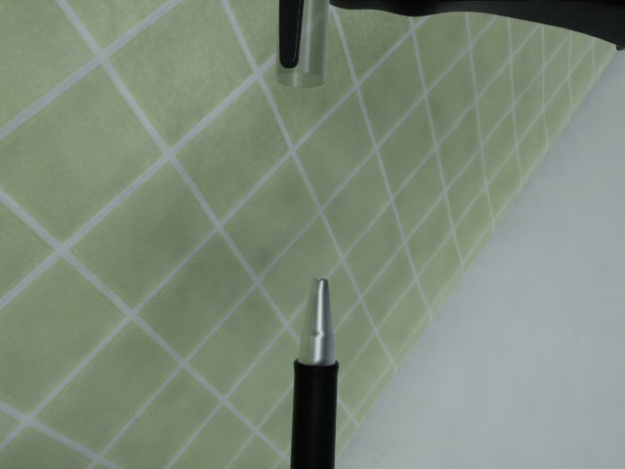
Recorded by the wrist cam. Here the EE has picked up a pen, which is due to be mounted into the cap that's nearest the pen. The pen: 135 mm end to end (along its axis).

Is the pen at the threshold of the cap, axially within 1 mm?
No
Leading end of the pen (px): (319, 278)
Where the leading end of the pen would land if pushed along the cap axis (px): (328, 78)
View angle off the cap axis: 73 degrees
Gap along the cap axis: 38 mm
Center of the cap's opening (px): (300, 80)
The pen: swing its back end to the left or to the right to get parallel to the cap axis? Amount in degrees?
0 degrees
